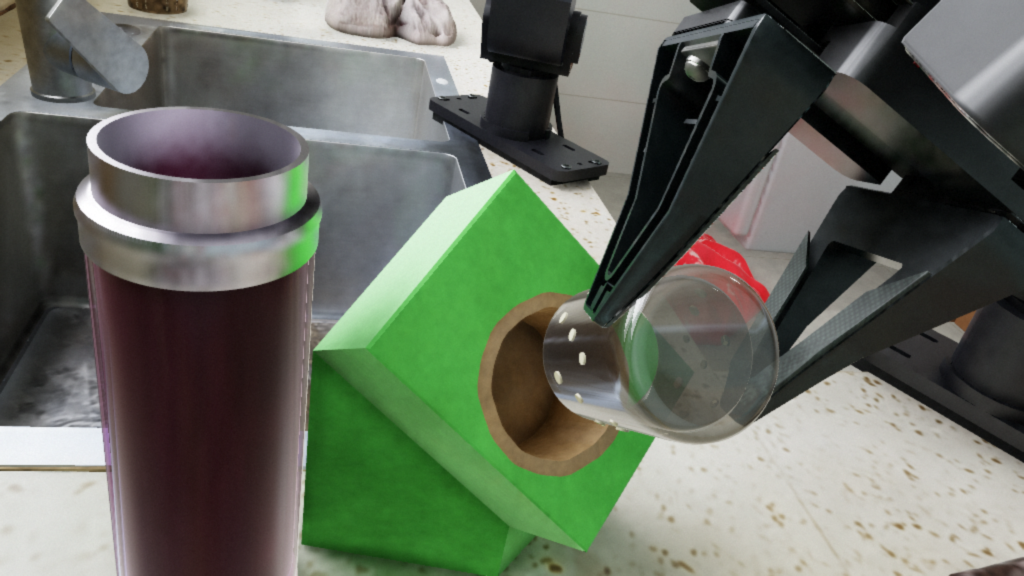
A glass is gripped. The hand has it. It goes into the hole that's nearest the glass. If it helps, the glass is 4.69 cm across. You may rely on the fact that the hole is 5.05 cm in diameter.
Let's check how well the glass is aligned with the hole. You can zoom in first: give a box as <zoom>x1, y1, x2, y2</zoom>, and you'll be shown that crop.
<zoom>440, 0, 920, 480</zoom>
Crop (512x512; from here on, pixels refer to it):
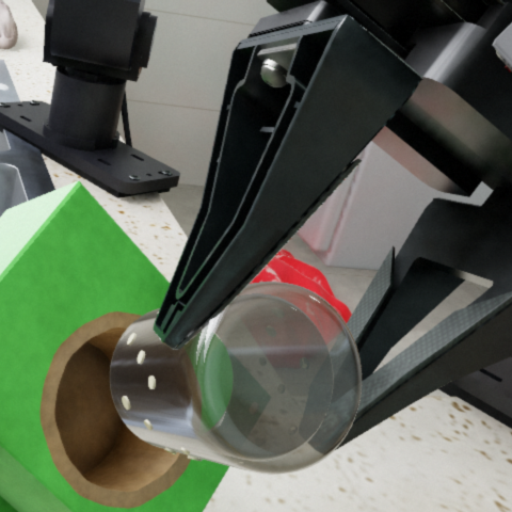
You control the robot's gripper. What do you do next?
Swing the glass's rear end 13° away from the camera, pivoting on its leading end. Shift the glass 0.97 cm down in the image and 1.02 cm toward the camera. Then slide it straight in.
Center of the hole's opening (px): (126, 409)
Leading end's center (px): (173, 377)
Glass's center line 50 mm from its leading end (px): (258, 376)
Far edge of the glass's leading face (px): (235, 378)
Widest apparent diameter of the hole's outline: 164 px
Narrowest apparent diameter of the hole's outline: 134 px
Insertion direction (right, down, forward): [-0.52, 0.08, 0.85]
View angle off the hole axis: 34°
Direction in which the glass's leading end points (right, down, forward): [-0.32, 0.08, 0.94]
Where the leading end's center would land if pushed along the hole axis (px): (152, 378)
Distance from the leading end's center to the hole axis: 1.41 cm
